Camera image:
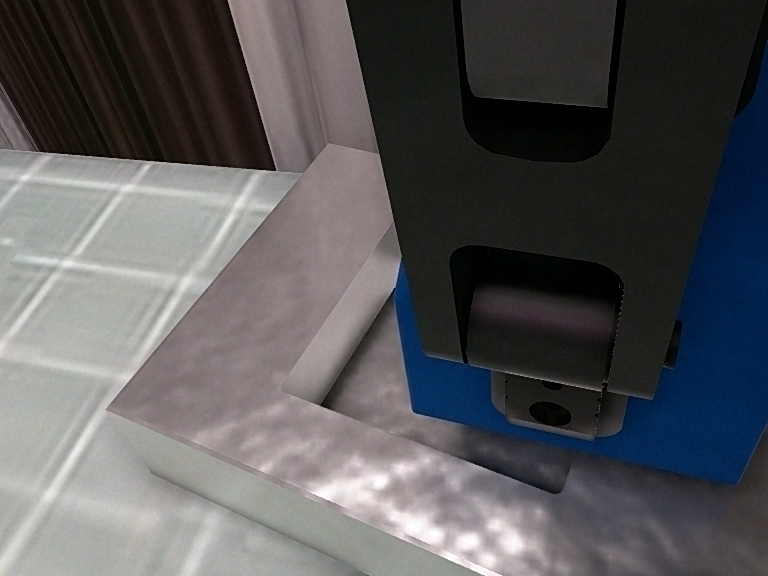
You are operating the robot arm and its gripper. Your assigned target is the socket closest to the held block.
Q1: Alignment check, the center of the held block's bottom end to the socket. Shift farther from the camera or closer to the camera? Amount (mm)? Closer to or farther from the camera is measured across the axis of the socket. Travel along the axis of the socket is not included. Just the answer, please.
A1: Farther, 2 mm

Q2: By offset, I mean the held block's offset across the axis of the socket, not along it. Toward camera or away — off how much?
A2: 2 mm toward the camera.

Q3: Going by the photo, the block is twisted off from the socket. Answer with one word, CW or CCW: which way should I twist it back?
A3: CW

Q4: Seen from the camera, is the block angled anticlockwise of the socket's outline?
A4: Yes

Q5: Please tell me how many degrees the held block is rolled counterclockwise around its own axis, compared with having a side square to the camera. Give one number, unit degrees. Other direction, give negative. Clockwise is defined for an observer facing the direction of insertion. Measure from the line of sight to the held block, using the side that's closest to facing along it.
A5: -3

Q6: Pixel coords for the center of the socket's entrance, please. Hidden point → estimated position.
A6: (467, 326)

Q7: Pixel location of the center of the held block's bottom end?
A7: (588, 324)

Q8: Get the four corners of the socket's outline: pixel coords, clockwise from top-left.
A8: (402, 207), (643, 266), (560, 496), (278, 390)

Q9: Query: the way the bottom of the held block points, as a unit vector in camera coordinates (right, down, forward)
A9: [0.12, 0.67, 0.73]

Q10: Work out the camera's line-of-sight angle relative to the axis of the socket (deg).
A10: 39°

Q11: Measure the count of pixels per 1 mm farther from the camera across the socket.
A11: 3.3

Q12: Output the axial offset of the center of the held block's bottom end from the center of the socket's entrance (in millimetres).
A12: 6 mm

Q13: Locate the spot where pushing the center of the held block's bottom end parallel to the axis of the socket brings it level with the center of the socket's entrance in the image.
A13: (586, 340)

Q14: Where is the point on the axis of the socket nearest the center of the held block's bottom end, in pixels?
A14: (466, 311)
